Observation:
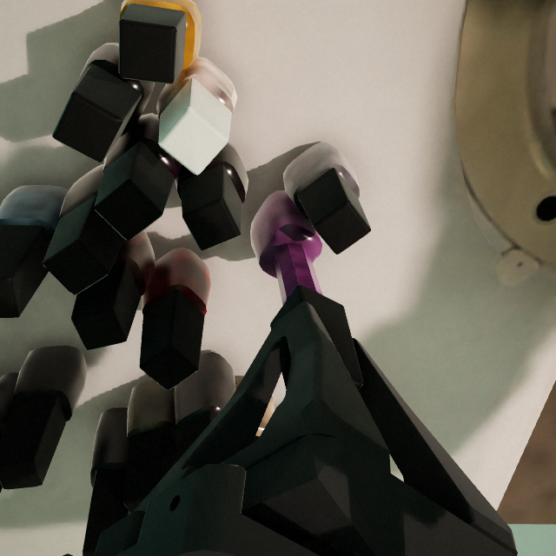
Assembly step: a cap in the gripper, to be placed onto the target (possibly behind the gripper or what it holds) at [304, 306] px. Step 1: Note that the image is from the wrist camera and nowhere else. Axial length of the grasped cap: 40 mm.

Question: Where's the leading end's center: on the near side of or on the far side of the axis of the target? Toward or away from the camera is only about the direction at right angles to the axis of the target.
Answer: Near side

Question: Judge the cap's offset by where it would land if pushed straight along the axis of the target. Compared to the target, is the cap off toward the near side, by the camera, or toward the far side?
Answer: Toward the near side, 2 mm.

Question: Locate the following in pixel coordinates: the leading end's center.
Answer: (307, 316)

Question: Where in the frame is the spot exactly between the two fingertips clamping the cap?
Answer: (317, 331)

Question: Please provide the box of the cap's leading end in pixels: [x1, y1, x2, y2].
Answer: [268, 283, 345, 346]

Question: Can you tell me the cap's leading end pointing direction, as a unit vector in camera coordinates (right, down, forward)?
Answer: [-0.10, -0.50, 0.86]

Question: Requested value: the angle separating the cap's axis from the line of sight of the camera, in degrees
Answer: 35°

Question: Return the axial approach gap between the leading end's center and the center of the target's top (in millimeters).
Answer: 9 mm

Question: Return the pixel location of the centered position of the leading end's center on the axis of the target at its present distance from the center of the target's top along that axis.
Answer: (307, 319)

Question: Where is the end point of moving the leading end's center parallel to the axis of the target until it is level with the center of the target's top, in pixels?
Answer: (303, 302)
